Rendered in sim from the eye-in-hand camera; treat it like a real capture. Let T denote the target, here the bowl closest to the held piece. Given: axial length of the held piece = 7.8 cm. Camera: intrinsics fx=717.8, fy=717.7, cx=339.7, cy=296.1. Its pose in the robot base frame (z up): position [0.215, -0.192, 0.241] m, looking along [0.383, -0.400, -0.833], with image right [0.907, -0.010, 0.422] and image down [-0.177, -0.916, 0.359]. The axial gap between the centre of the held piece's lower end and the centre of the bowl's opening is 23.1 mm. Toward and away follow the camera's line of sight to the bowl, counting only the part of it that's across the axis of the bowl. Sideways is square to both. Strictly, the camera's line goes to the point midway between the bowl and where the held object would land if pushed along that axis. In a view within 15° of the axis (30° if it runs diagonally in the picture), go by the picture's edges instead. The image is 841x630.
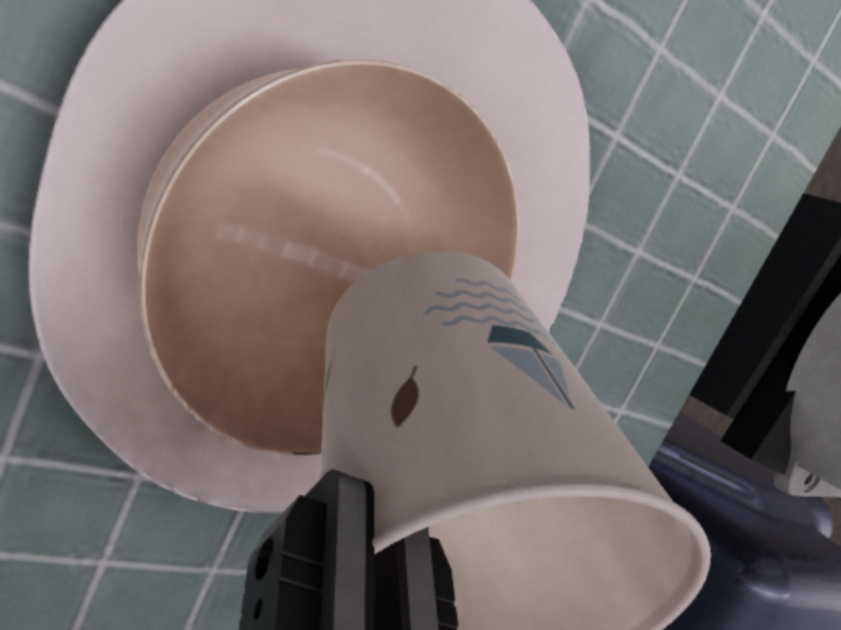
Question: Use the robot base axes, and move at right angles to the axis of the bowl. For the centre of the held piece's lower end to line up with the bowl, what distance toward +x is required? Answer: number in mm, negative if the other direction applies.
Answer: -9.7
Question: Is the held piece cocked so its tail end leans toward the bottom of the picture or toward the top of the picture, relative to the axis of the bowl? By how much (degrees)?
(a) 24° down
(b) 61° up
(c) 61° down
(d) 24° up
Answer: a
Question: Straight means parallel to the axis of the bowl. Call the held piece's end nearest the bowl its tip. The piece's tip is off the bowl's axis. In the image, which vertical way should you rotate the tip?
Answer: Down
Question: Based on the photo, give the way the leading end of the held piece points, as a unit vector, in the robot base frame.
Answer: [0.30, 0.27, -0.91]
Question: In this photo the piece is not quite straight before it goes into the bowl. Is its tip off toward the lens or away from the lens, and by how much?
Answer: Away from the lens, 2°
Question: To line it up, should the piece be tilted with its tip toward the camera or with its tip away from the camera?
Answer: Tilt it 2° with its tip toward the camera.
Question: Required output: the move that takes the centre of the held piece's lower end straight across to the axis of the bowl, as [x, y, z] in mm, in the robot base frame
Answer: [-9.7, 7.5, 0.0]
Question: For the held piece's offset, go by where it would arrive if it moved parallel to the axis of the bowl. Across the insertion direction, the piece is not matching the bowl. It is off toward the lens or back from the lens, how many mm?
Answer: Back from the lens, 12.2 mm.
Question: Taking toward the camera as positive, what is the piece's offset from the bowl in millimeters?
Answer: -12.2 mm
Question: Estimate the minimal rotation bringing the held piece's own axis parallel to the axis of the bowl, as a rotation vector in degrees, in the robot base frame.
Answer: [-16, 18, 0]
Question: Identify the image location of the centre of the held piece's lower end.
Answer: x=422, y=326
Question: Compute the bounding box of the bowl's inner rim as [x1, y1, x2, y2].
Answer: [145, 65, 515, 451]
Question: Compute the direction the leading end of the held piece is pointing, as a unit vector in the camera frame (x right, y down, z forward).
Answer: [-0.11, -0.63, 0.77]
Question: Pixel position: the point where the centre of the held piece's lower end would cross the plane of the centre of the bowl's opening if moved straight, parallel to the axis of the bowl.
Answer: x=381, y=294
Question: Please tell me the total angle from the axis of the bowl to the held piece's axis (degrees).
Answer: 24
